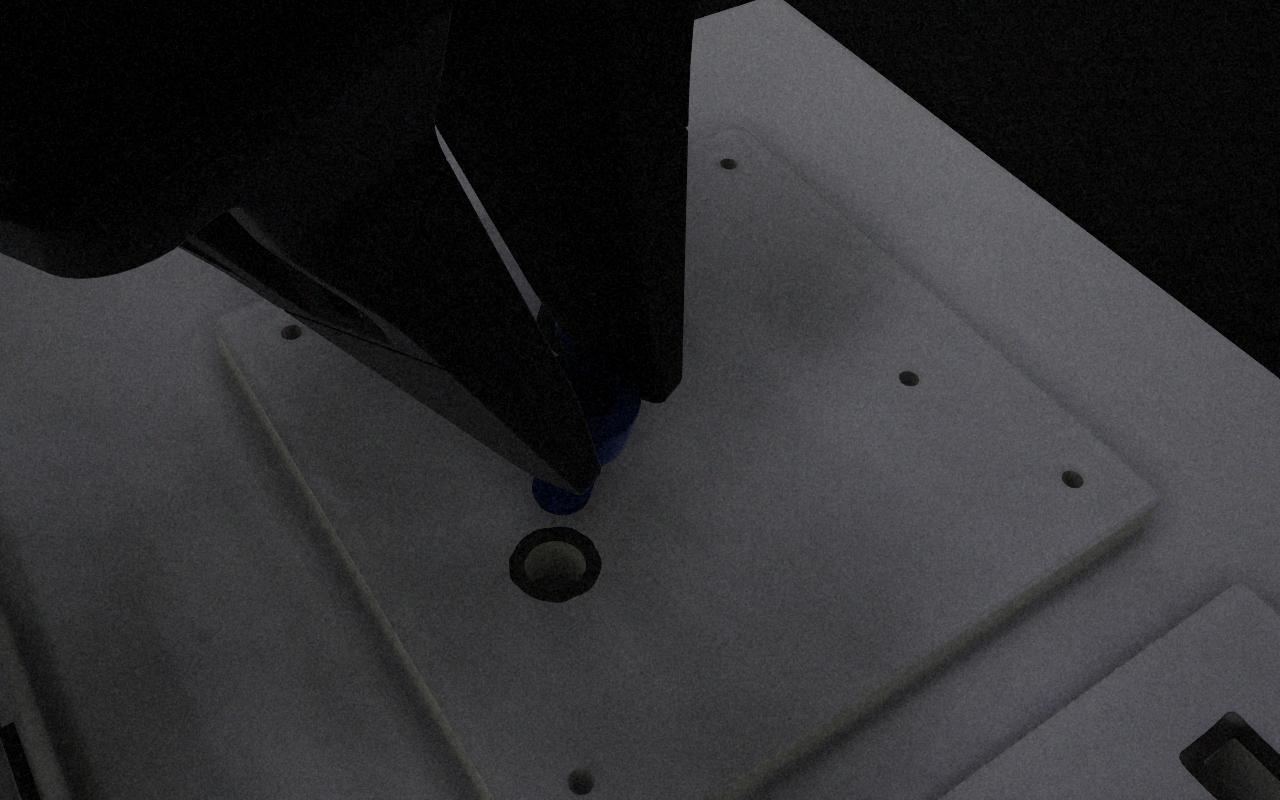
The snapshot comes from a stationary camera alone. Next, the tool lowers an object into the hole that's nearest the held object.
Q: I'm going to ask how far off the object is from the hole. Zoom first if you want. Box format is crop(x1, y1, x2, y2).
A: crop(360, 160, 780, 580)
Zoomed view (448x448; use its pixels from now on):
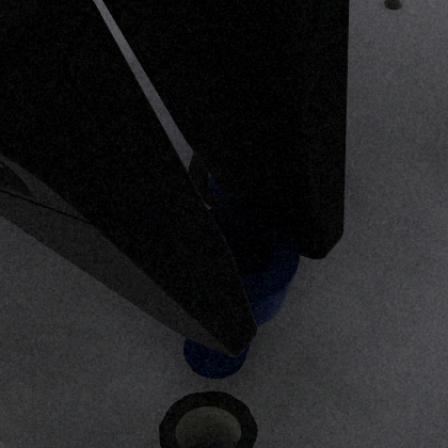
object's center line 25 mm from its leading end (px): (240, 261)
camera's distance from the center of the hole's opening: 16.7 cm

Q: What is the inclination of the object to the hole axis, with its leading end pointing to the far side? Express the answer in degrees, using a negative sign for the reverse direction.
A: 12

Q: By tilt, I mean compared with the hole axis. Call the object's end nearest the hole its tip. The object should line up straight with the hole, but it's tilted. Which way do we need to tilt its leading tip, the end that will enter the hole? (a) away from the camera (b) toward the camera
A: b

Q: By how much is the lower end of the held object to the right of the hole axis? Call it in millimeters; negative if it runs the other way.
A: 0.7

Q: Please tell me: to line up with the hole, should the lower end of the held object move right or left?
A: left
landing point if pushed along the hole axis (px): (214, 390)
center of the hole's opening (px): (208, 430)

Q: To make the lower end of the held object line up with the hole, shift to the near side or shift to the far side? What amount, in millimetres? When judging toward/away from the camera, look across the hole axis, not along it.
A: near side, 6.5 mm

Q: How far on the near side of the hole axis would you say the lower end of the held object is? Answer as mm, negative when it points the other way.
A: -6.5
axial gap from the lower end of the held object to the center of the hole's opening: 8.9 mm
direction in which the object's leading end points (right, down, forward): [-0.17, 0.48, 0.86]
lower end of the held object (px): (214, 351)
